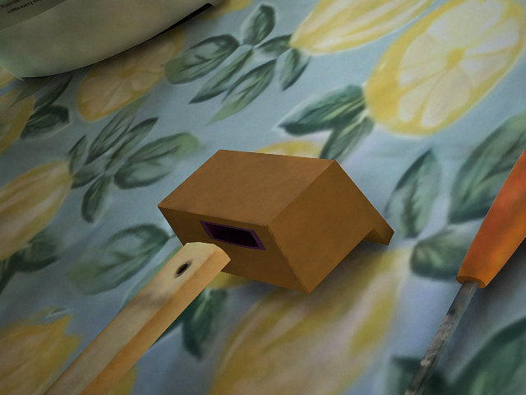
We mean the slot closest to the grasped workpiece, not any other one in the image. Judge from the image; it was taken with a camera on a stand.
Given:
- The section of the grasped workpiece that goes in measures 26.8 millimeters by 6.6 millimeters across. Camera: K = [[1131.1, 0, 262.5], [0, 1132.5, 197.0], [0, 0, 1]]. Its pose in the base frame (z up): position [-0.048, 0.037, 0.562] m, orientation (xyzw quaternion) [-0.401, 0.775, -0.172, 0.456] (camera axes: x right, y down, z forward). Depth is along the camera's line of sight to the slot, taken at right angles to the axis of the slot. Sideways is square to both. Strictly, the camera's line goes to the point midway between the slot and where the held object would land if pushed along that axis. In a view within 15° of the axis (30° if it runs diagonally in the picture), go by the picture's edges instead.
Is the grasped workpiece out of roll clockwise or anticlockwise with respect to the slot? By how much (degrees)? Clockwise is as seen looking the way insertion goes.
7.7 degrees anticlockwise
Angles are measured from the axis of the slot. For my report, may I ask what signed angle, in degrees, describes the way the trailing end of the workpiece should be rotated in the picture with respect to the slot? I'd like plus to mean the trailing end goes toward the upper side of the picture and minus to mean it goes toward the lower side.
+3.2°
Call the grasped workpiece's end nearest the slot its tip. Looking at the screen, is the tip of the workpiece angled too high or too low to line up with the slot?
Too high
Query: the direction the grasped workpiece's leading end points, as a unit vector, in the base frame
[0.44, -0.89, -0.11]
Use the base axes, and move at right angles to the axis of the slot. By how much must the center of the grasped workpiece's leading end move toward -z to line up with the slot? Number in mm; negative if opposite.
0.9
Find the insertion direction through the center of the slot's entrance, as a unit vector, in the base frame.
[0.46, -0.86, -0.20]
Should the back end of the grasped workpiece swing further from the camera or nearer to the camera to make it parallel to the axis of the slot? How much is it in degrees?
4.3 degrees nearer
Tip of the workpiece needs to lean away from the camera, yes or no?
Yes
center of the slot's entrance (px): (231, 235)
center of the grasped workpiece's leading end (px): (211, 248)
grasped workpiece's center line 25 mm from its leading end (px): (161, 301)
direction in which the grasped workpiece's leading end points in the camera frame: [0.65, -0.68, 0.34]
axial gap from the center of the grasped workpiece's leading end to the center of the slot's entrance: 7.9 mm
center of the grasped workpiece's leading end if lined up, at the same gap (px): (215, 250)
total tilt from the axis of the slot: 5.4 degrees
